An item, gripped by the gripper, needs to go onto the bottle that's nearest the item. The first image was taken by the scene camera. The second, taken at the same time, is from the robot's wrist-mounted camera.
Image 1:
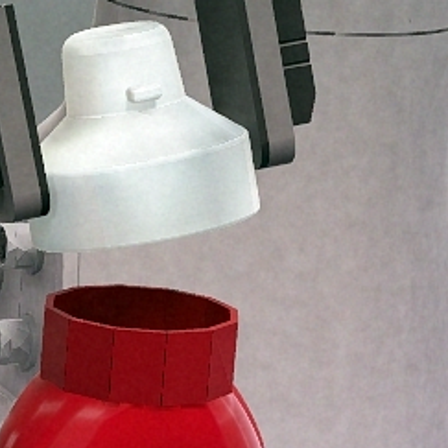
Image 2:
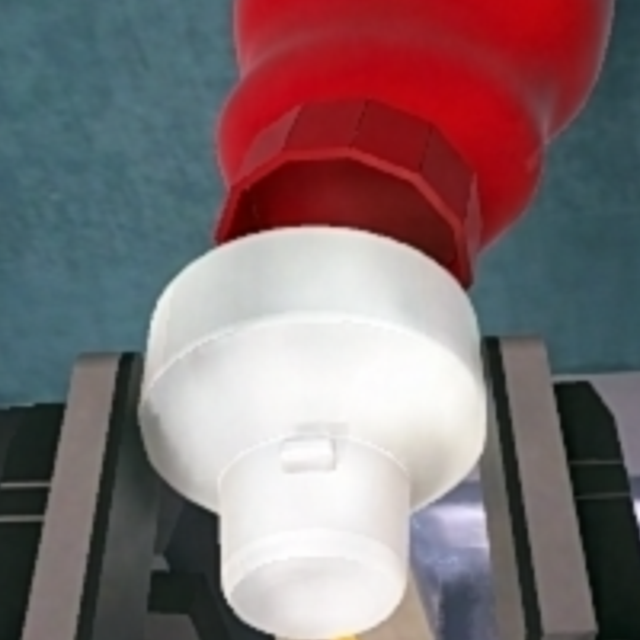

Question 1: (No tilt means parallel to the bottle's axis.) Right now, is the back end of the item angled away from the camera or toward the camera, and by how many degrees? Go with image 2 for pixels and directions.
Away from the camera, 4 degrees
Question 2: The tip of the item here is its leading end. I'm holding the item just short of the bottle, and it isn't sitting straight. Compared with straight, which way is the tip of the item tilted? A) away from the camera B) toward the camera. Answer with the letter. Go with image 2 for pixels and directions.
B
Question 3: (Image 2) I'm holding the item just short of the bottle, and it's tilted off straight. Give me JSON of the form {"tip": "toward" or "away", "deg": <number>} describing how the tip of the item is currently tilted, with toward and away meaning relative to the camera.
{"tip": "toward", "deg": 4}
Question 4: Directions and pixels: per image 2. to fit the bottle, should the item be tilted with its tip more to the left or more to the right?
right
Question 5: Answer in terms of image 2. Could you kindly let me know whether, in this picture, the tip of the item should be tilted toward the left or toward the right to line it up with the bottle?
The tip should be tilted toward the right.
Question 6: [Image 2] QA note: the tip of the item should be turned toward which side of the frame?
Right
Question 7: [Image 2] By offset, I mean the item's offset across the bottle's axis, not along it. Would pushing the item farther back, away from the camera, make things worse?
Yes
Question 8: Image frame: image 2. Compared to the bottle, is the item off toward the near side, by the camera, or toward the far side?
Toward the far side, 3.0 mm.
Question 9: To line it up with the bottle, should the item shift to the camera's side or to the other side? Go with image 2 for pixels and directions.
the camera's side
